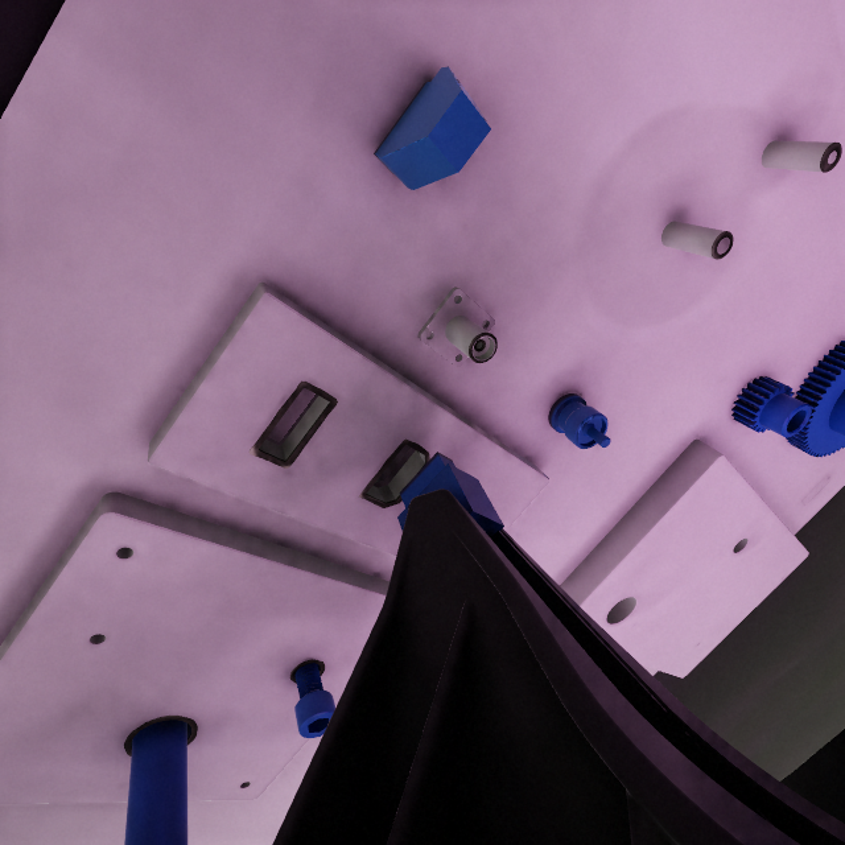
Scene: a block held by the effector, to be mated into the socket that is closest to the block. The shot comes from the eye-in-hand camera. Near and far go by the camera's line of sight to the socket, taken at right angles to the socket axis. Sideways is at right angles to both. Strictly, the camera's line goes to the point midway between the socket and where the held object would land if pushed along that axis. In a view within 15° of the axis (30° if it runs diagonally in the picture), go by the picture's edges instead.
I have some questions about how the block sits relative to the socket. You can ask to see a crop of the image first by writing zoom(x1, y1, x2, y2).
zoom(350, 370, 500, 520)
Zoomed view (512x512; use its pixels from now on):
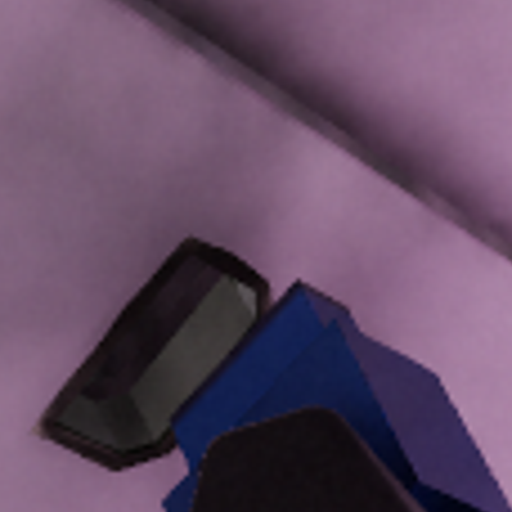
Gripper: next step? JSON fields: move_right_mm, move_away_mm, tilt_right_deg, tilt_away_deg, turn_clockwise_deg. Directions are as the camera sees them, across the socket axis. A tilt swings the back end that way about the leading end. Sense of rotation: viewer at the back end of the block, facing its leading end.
{"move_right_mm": -7.0, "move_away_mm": 1.7, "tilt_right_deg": 7, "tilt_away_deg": -3, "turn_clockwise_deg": 2}
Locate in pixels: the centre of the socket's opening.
x=165, y=363
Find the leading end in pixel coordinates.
x=265, y=366
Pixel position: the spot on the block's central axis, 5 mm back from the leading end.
x=284, y=406
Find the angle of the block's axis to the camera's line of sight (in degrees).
46
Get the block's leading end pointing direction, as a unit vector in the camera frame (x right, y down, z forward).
[-0.29, -0.57, 0.77]
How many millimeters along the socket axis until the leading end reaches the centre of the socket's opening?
9 mm
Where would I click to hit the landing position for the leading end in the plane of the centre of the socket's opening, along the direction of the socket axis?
x=223, y=306
